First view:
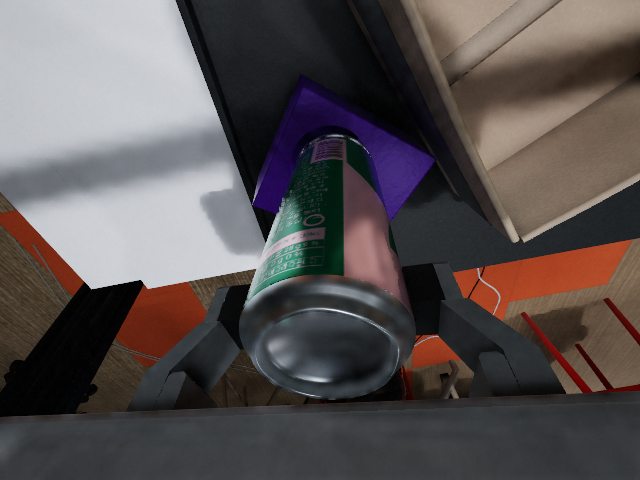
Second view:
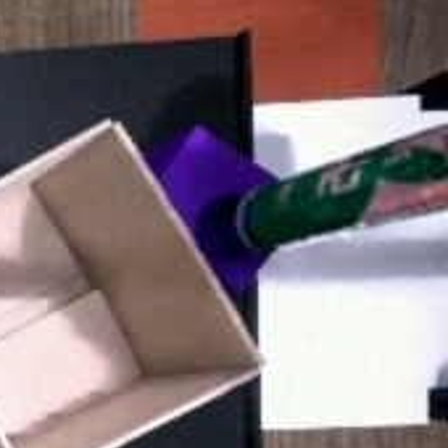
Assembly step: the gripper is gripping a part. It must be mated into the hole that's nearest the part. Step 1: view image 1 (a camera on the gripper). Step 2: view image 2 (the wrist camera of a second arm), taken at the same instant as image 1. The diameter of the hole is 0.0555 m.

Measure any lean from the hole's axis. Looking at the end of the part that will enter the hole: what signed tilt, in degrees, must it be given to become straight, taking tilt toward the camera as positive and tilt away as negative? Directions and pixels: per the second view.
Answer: -7°

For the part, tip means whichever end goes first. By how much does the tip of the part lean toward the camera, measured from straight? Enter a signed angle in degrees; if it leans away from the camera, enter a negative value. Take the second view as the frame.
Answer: 7°

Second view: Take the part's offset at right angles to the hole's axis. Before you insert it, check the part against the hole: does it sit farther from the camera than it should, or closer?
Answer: Closer

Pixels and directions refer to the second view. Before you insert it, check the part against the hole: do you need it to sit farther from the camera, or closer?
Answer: Farther

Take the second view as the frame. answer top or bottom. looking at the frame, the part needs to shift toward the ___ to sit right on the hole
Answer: top

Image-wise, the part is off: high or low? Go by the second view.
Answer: Low

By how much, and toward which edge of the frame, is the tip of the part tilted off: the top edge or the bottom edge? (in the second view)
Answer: 5° toward the top edge

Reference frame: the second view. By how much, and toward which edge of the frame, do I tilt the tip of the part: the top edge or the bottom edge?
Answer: 5° toward the bottom edge
